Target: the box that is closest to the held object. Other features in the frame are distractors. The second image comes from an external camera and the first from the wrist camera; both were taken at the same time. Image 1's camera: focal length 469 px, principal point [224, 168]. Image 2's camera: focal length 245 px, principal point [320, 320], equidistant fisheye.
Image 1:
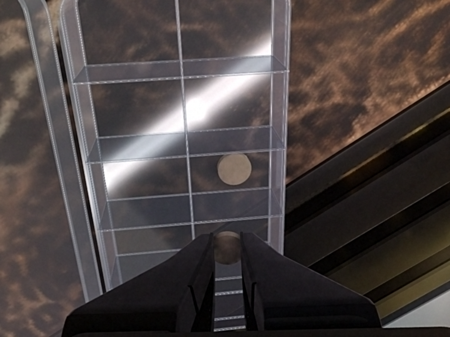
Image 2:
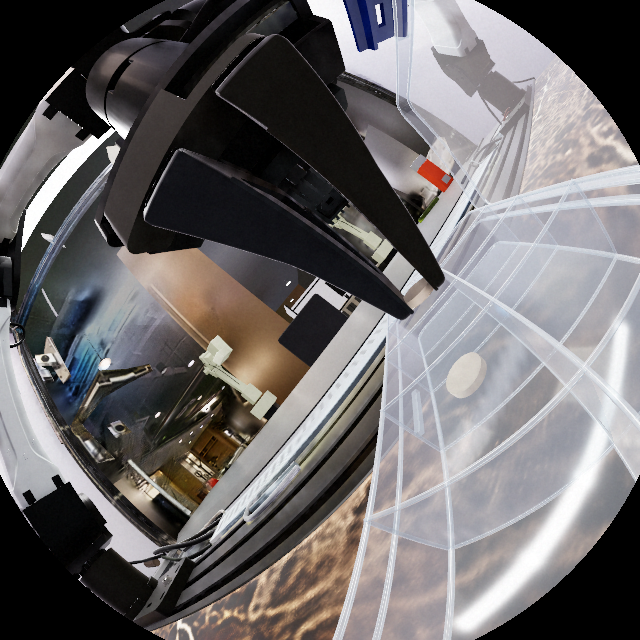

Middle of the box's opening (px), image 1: [239, 249]
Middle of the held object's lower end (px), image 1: [227, 243]
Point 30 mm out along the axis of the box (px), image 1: [253, 310]
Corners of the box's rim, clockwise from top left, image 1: [193, 224], [282, 216], [280, 272], [197, 280]
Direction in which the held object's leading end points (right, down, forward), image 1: [-0.01, -0.44, 0.90]
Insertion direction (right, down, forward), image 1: [-0.11, -0.45, 0.89]
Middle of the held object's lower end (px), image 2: [423, 298]
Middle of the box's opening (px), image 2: [416, 308]
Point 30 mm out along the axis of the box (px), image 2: [343, 250]
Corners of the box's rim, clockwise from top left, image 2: [438, 268], [455, 278], [386, 356], [387, 329]
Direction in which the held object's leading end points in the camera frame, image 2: [0.73, 0.68, 0.03]
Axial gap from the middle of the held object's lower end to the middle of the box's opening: 1.2 mm
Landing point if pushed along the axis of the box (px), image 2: [426, 301]
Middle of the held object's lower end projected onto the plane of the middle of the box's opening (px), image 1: [226, 241]
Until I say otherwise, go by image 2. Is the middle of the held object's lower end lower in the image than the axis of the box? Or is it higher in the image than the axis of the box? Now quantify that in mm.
3.8 mm higher
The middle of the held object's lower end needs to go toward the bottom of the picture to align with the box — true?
Yes
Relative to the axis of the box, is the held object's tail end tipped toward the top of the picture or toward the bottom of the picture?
Up
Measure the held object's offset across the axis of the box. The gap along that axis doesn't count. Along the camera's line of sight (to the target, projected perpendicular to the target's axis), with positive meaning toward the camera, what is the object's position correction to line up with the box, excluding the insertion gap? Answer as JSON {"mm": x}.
{"mm": -4.0}
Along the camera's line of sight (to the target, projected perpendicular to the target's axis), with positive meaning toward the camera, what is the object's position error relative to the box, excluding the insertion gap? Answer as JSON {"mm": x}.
{"mm": 4.0}
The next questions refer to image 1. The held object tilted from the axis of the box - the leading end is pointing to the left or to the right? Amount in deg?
6 deg right
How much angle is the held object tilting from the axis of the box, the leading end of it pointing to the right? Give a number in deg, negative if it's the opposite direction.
+6
